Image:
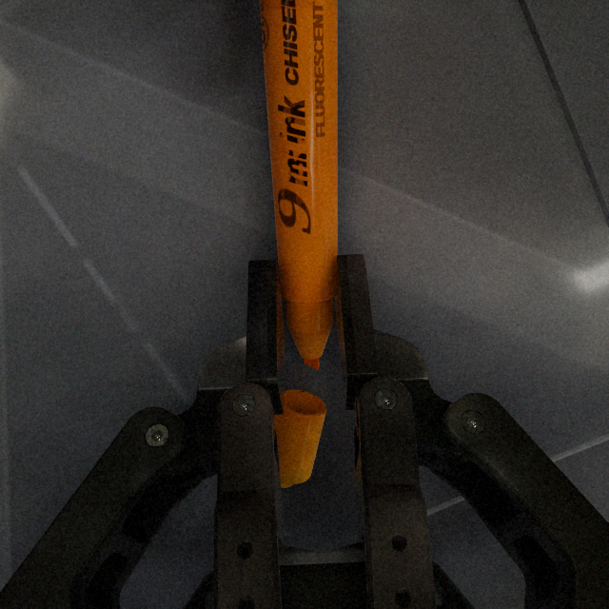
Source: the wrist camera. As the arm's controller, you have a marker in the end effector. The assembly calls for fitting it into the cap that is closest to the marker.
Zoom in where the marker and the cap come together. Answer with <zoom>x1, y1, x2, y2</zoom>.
<zoom>210, 280, 410, 480</zoom>
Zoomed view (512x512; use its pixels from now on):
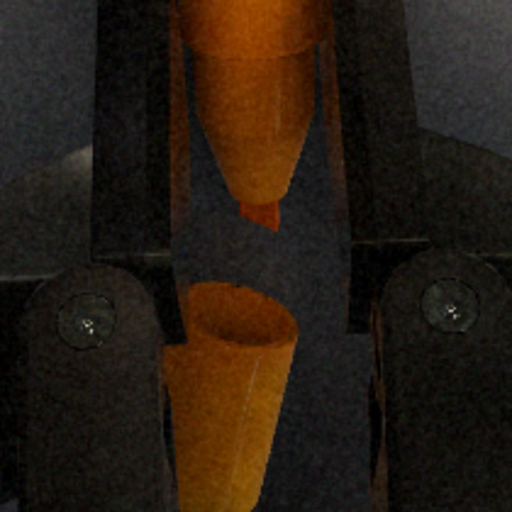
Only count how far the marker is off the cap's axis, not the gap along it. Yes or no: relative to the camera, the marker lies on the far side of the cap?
Yes
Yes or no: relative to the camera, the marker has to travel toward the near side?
Yes
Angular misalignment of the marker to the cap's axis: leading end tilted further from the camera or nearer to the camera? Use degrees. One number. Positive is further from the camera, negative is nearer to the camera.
8
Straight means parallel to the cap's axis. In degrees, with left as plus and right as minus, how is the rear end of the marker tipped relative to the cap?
+15°
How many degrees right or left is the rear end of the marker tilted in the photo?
15° left.
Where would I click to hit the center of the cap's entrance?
x=236, y=314
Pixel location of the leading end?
x=264, y=227
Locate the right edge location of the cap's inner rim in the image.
x=289, y=329
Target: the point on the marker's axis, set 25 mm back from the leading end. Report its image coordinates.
x=257, y=40
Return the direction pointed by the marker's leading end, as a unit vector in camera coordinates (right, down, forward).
[0.04, 0.91, 0.41]
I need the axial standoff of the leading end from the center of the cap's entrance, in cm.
1.16 cm
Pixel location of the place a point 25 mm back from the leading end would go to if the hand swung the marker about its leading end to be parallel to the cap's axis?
x=317, y=38
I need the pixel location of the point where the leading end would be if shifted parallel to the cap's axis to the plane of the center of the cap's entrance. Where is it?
x=241, y=308
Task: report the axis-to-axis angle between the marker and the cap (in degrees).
17°
